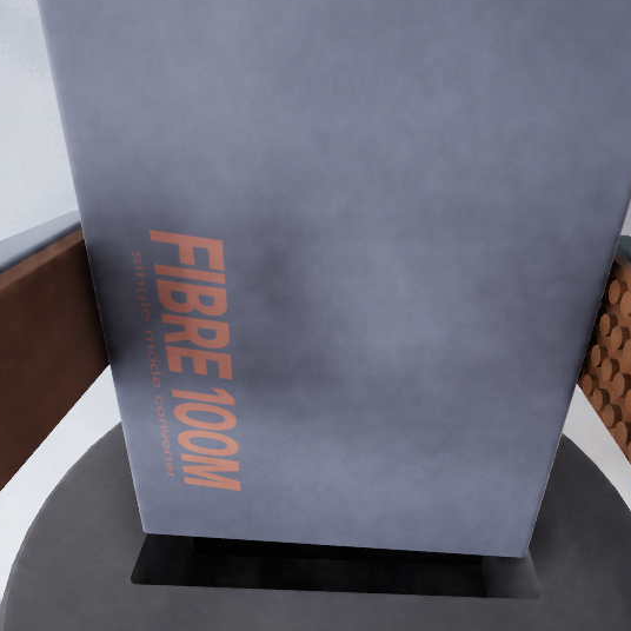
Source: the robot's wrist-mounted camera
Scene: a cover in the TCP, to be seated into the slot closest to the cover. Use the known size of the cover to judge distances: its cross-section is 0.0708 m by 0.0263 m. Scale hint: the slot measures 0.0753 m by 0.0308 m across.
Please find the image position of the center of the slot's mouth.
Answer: (337, 522)
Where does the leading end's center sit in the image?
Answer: (336, 494)
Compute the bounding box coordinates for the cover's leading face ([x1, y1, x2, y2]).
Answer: [140, 443, 527, 558]
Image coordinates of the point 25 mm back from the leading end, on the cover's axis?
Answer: (340, 391)
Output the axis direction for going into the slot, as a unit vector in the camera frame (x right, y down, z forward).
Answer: [-0.01, 0.82, 0.58]
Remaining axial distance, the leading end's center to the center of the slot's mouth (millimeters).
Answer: 5 mm
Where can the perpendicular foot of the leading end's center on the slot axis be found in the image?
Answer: (337, 506)
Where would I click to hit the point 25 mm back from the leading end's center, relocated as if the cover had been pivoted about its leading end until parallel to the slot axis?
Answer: (337, 399)
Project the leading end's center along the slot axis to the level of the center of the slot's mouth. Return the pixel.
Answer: (336, 510)
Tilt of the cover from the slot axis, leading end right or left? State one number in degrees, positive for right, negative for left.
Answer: -1.3
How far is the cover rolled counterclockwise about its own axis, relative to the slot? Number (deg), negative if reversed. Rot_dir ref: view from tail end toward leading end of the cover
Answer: -1.1
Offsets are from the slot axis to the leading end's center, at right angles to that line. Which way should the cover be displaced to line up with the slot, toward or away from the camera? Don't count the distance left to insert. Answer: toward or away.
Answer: toward
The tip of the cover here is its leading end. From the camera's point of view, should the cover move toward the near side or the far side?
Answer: Toward the near side.
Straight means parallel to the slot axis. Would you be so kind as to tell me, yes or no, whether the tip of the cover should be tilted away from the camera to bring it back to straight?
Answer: Yes
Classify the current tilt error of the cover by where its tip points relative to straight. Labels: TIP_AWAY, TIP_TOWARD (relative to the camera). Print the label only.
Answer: TIP_TOWARD
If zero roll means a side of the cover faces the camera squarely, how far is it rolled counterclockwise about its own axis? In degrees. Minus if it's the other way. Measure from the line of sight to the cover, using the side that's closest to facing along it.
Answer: -1.5
